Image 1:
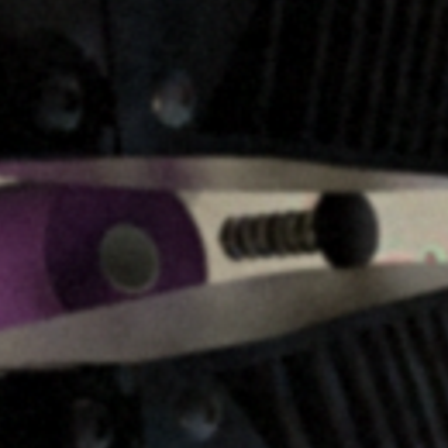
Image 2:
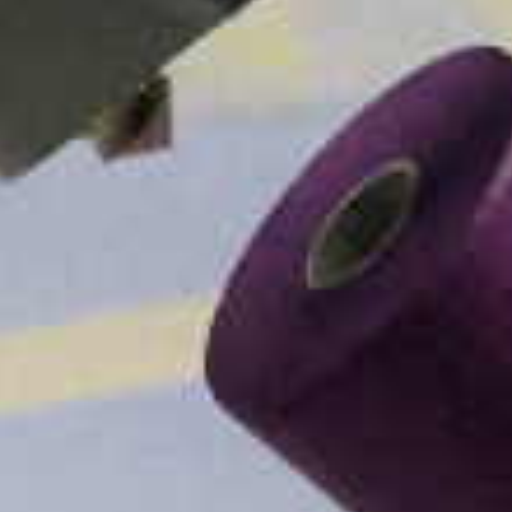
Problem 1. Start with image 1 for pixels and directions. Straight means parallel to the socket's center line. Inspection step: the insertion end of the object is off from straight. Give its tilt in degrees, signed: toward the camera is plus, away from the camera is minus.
6.4°
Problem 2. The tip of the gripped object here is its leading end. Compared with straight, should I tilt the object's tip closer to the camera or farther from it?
Farther from the camera.
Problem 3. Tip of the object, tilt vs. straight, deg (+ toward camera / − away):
6.4°
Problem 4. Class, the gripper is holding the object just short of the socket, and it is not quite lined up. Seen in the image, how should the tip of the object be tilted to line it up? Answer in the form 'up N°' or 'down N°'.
down 4.4°
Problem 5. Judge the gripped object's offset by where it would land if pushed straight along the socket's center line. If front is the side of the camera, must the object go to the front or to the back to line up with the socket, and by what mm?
To the front, 3.0 mm.
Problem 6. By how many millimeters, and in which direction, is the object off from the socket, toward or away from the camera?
3.0 mm away from the camera
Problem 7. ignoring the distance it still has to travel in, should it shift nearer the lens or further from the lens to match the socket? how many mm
nearer the lens, 3.0 mm
